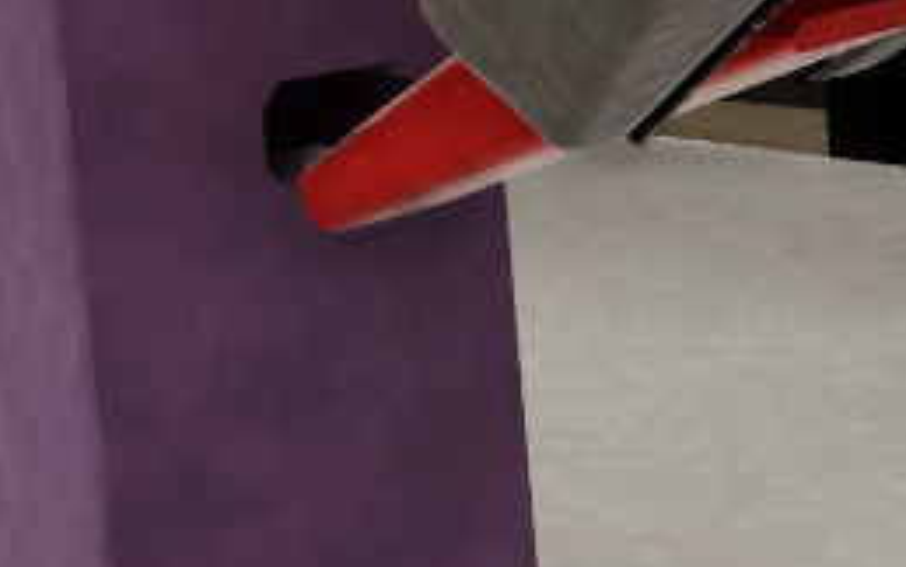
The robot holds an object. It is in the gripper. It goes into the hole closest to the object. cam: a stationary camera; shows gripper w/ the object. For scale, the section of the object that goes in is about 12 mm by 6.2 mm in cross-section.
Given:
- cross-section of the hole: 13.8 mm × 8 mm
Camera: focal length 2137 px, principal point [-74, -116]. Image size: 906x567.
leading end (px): [363, 190]
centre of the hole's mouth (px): [345, 124]
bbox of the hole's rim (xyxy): [263, 61, 424, 189]
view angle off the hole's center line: 35°
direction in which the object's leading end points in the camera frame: [-0.39, 0.42, 0.82]
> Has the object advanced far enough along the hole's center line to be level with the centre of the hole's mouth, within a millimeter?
no
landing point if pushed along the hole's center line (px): [263, 164]
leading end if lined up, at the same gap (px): [449, 147]
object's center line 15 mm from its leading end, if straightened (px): [510, 228]
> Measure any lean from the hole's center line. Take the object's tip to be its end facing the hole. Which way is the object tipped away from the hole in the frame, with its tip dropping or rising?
dropping
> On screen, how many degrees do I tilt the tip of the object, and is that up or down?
26°, up
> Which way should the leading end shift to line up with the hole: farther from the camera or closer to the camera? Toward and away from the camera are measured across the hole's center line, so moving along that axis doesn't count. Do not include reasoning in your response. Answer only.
farther
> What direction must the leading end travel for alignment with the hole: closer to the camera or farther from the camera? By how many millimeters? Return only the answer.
farther, 6.1 mm
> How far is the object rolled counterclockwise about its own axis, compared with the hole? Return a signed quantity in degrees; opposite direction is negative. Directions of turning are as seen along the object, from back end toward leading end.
2
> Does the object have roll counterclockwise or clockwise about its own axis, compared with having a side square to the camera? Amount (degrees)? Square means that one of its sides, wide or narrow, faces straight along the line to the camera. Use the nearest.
clockwise, 11°
